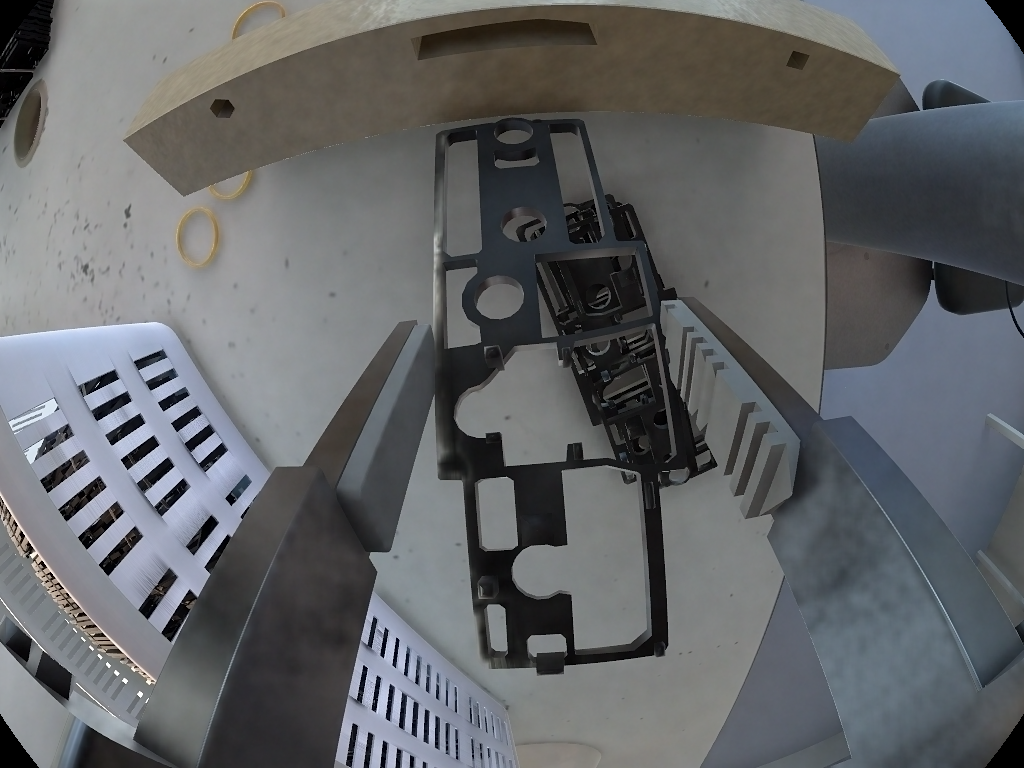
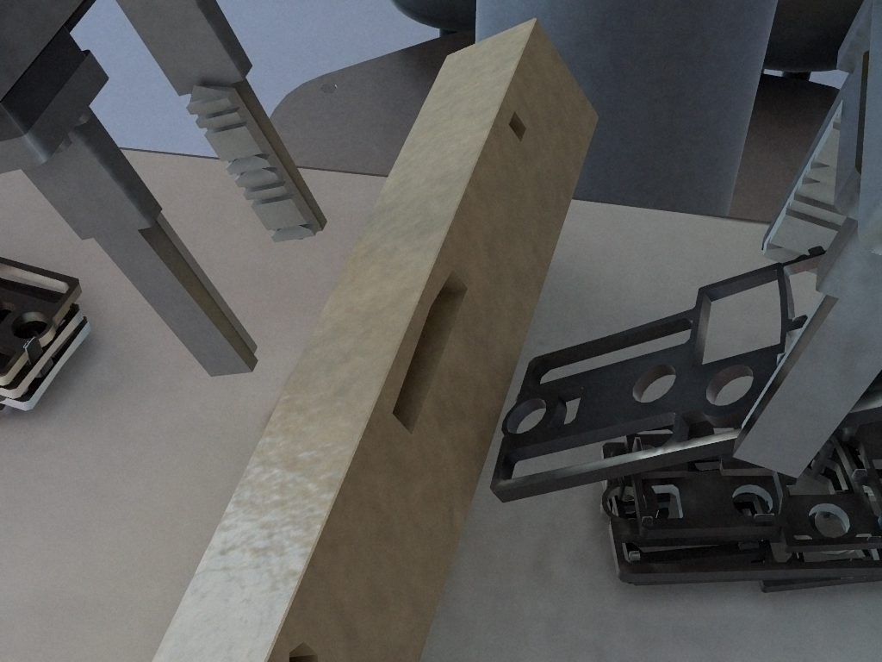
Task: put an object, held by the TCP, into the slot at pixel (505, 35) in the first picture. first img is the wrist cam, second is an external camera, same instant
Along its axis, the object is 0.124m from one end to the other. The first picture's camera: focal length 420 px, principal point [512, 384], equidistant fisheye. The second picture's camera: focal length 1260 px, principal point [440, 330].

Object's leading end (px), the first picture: [509, 122]
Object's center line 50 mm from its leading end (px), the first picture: [526, 278]
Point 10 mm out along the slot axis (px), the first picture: [507, 55]
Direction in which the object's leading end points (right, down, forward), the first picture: [-0.08, -0.96, 0.27]
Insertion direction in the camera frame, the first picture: [-0.05, -0.97, 0.24]
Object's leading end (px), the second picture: [506, 429]
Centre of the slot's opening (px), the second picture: [430, 345]
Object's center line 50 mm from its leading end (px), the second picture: [716, 374]
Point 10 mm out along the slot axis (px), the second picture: [469, 334]
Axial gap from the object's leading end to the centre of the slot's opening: 2.6 mm
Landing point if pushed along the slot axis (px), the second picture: [496, 431]
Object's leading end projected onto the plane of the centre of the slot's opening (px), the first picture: [508, 116]
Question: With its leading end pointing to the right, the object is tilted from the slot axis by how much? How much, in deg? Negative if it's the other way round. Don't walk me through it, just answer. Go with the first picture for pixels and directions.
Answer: -1
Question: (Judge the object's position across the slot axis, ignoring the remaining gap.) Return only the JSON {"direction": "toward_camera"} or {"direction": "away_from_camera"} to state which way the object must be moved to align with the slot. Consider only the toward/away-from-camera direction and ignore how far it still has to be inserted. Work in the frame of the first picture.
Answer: {"direction": "toward_camera"}
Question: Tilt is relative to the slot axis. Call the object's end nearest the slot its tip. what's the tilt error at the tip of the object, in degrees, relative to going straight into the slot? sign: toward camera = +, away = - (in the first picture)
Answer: -2°
